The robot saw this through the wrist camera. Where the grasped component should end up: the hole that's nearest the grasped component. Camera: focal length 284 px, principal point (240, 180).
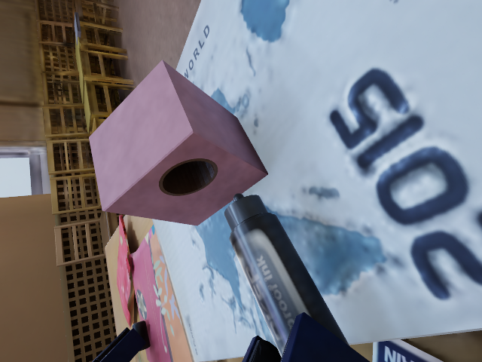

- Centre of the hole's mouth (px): (189, 178)
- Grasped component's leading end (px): (236, 194)
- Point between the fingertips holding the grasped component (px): (308, 355)
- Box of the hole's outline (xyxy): [162, 160, 214, 193]
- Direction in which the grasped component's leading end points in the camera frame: [-0.42, -0.79, 0.44]
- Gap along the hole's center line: 12 mm
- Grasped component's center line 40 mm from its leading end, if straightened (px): (280, 289)
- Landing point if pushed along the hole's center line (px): (225, 171)

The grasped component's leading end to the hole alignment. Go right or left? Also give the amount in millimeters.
Left, 15 mm

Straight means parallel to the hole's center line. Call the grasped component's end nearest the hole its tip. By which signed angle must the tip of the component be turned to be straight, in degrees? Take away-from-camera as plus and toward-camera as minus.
+2°

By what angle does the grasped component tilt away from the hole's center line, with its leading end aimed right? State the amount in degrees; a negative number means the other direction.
-2

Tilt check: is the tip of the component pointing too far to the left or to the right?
left

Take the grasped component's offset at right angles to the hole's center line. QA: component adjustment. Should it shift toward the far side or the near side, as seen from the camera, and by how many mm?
Near side, 6 mm

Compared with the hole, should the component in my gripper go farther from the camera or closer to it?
It should go closer to the camera.
